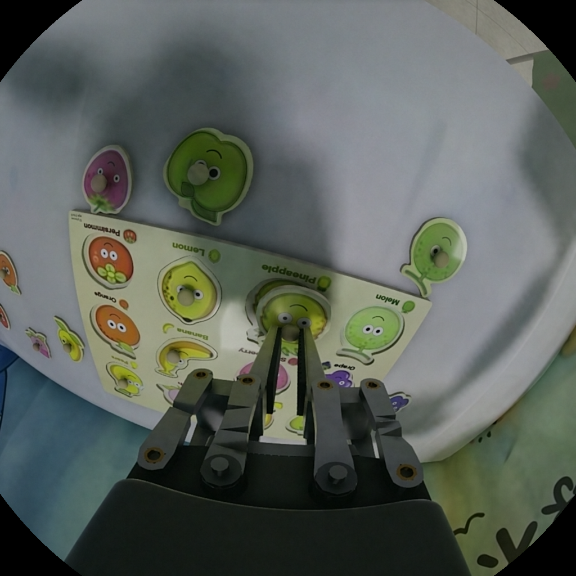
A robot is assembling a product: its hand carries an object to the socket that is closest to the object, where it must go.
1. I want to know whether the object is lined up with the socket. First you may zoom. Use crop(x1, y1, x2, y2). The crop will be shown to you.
crop(180, 210, 370, 400)
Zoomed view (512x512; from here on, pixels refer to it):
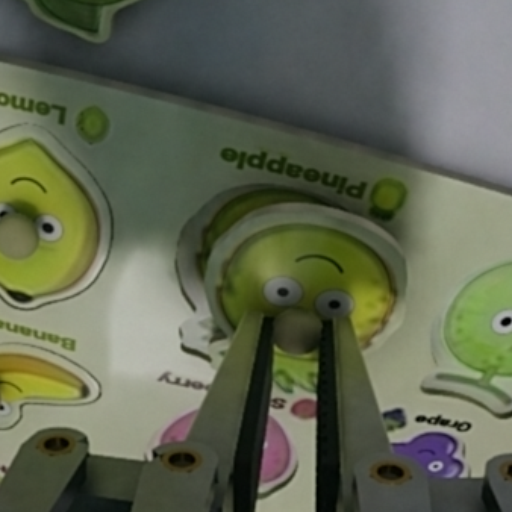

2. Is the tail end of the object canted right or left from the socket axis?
Left

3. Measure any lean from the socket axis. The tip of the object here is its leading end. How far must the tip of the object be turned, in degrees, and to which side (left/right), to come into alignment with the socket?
3.9 degrees, left

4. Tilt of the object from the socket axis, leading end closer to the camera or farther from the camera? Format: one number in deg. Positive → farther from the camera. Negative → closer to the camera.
-5.5

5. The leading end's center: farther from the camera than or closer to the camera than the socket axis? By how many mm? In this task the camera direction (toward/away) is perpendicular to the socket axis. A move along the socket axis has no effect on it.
Closer, 2 mm

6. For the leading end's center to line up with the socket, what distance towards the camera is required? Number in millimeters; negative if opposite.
-2

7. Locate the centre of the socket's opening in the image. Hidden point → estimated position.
(265, 292)

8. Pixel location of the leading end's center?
(300, 308)

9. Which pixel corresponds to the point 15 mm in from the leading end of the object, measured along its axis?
(297, 350)

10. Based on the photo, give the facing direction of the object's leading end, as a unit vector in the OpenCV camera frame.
[0.06, -0.55, 0.83]

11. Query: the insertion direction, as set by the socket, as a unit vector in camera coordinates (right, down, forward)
[-0.01, -0.47, 0.88]

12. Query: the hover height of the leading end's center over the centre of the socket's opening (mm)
10 mm

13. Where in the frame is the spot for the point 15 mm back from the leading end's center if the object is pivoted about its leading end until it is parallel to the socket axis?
(302, 346)

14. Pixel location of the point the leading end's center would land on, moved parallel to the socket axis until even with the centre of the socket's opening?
(300, 286)
